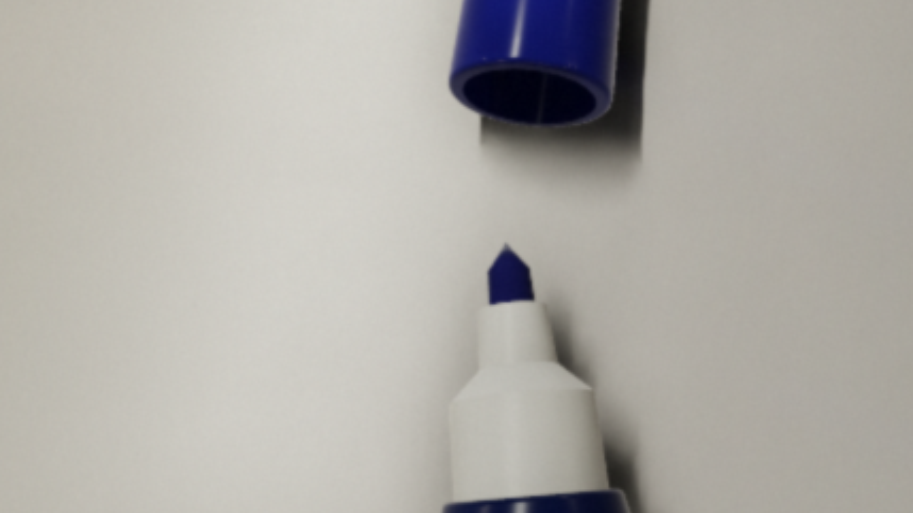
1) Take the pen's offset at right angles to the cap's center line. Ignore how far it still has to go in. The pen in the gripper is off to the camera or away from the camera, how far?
To the camera, 3.8 mm.
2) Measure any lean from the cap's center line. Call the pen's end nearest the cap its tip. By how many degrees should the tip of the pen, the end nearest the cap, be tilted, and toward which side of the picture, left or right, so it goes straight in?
12.7° to the right
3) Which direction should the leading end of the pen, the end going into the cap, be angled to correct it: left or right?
right
